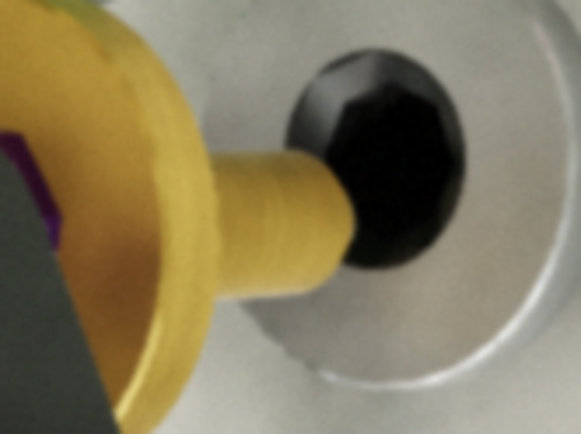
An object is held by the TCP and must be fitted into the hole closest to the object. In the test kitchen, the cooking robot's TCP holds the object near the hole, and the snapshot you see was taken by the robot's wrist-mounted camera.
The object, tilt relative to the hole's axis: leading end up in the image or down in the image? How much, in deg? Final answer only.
Up, 1.4 deg
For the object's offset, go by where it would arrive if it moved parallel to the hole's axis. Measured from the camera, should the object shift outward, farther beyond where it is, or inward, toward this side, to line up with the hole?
Inward
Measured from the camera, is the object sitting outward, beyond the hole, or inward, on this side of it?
Outward
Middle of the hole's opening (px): [371, 159]
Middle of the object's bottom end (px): [320, 220]
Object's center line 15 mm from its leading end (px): [148, 228]
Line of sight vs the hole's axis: 35.6 deg
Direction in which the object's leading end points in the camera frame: [0.69, 0.01, 0.72]
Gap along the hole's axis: 3.4 mm
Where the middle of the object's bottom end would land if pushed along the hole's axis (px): [356, 219]
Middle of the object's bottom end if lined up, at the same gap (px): [336, 158]
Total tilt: 1.7 deg
